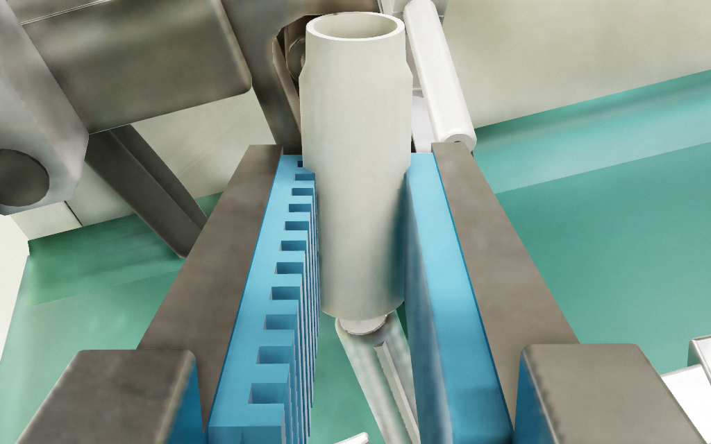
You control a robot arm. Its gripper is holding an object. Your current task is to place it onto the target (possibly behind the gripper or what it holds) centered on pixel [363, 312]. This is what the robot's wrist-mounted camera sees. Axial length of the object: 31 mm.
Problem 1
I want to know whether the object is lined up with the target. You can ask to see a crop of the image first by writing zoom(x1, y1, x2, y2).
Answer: zoom(50, 20, 450, 420)
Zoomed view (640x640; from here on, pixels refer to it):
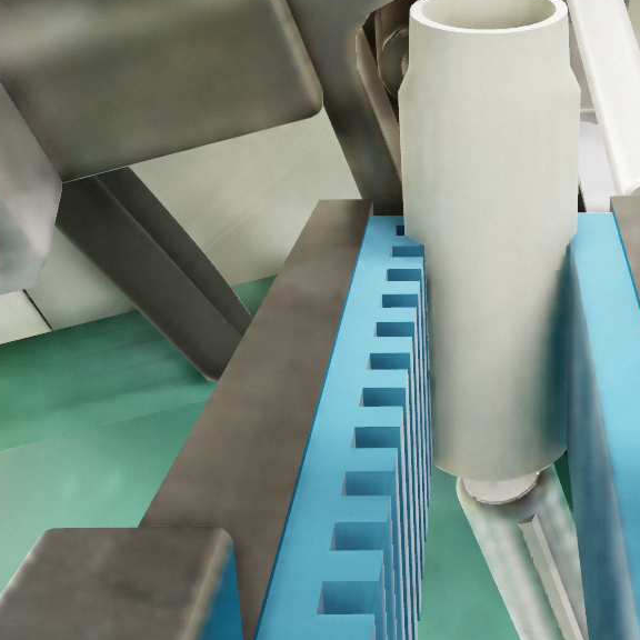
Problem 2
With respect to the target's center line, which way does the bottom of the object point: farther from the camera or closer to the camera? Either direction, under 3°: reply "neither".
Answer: closer
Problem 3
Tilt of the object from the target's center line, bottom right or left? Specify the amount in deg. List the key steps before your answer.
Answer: Bottom at (492, 437)
30 mm back along its center line: (488, 17)
If it were straight, that would be at (360, 97)
The difference has a component of 153.7 px right
At about 17.76 px/mm, that's 153.7 / 17.76 = 8.7 mm
Its top leans asin(8.7 / 30) = 17° that way, so its bottom points left
Answer: 17° left
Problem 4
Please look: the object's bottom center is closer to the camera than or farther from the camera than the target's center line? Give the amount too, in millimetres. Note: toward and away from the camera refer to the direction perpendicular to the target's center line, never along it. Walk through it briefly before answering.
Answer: Bottom at (492, 437), target at (501, 468)
Gap along the axis ≈ 3.9 mm
Pushed straight on, it lands at (505, 470)
Its miss has a component of 3.3 px closer to the camera
Scale that way ≈ 10.77 px/mm
Offset = 3.3 / 10.77 = 0.3 mm
Answer: 0.3 mm closer
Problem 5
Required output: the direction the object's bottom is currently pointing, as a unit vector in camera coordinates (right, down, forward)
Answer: [0.01, 0.86, 0.51]
